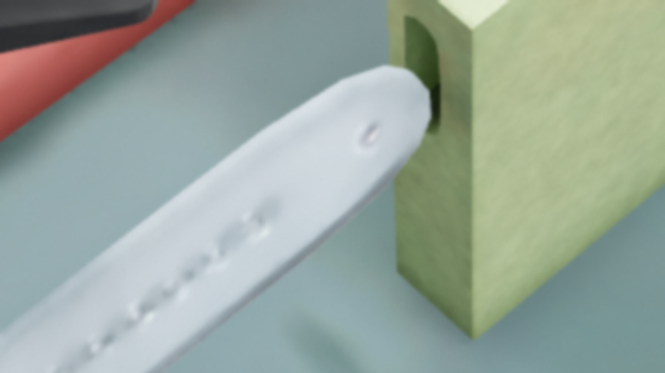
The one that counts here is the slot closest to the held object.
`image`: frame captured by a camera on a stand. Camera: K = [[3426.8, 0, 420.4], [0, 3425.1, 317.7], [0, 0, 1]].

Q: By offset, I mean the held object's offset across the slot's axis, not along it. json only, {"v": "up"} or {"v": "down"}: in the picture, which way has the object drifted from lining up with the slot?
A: {"v": "down"}
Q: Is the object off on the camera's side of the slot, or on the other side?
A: the camera's side
